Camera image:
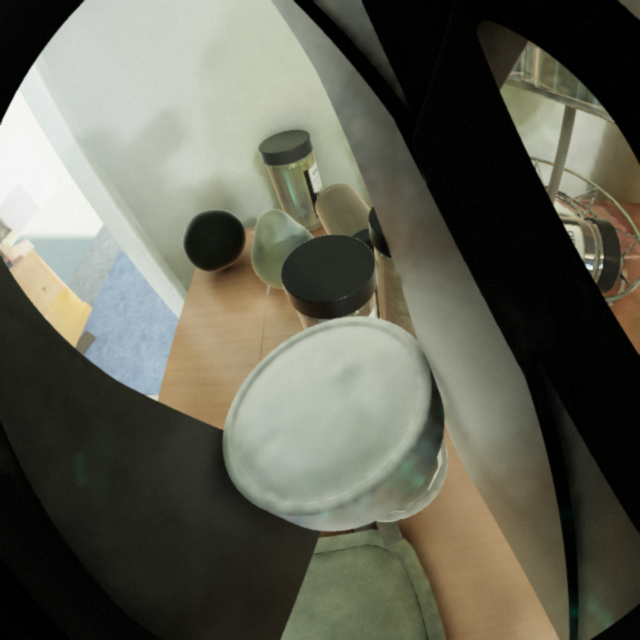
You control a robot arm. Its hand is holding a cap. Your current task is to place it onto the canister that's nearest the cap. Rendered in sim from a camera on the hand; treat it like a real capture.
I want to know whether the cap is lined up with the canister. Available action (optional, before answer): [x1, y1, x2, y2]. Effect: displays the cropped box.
[180, 260, 540, 620]
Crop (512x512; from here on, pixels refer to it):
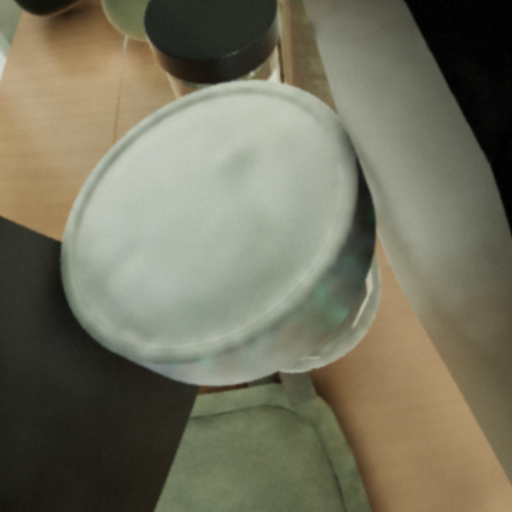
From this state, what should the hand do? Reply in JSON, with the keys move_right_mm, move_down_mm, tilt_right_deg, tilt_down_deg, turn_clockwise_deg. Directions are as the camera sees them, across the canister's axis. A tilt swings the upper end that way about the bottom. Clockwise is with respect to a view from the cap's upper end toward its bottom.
{"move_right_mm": 9.2, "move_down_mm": -1.5, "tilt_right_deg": 16, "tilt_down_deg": 13, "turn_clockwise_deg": 0}
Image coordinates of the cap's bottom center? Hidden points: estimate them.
(229, 242)
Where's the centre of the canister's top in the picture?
(294, 275)
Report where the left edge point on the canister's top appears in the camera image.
(209, 281)
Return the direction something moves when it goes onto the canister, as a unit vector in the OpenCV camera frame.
[0.19, 0.58, 0.79]
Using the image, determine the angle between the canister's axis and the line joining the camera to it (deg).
12
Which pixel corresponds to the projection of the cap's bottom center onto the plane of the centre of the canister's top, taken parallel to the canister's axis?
(250, 286)
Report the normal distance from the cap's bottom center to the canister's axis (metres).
0.0093
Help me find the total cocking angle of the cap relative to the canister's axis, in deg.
21
